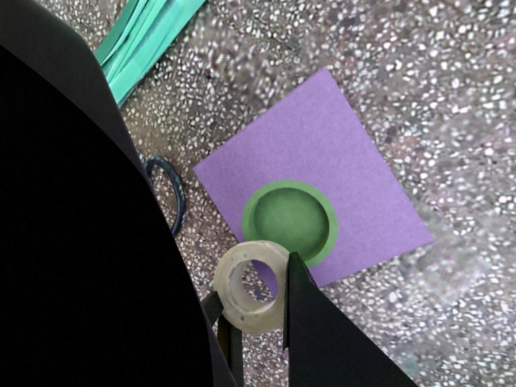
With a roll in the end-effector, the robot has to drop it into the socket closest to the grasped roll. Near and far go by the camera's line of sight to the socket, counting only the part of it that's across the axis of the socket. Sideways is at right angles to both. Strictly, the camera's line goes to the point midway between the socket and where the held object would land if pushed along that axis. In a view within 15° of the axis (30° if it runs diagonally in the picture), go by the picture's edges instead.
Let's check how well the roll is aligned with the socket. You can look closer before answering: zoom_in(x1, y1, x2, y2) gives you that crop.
zoom_in(160, 117, 430, 387)
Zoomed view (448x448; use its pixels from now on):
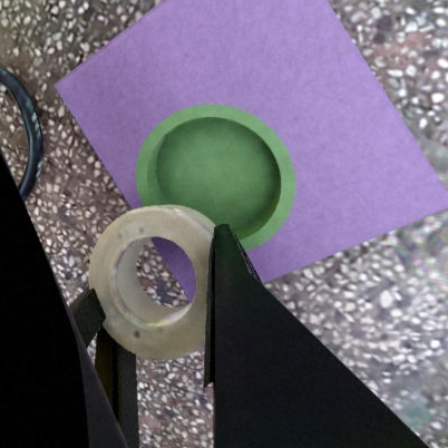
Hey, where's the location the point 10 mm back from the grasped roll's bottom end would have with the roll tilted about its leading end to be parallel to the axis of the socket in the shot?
x=163, y=286
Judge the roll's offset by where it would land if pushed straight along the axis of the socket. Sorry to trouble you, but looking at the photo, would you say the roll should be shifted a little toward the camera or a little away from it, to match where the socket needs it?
toward
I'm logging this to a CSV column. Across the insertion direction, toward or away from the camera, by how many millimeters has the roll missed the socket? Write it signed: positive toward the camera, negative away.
-30.2
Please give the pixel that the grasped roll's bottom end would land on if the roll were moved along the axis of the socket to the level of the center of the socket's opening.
x=177, y=254
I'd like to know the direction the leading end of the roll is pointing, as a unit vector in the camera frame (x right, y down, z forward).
[0.30, 0.19, 0.94]
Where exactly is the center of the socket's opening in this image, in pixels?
x=210, y=182
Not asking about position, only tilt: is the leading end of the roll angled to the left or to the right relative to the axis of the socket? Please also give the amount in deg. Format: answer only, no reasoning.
10° right
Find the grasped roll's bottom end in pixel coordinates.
x=171, y=268
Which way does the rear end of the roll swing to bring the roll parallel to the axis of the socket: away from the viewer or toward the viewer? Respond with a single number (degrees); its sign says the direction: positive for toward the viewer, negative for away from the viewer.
-18
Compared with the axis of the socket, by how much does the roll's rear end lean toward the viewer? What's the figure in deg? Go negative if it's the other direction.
18
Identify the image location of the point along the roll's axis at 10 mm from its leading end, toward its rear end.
x=162, y=274
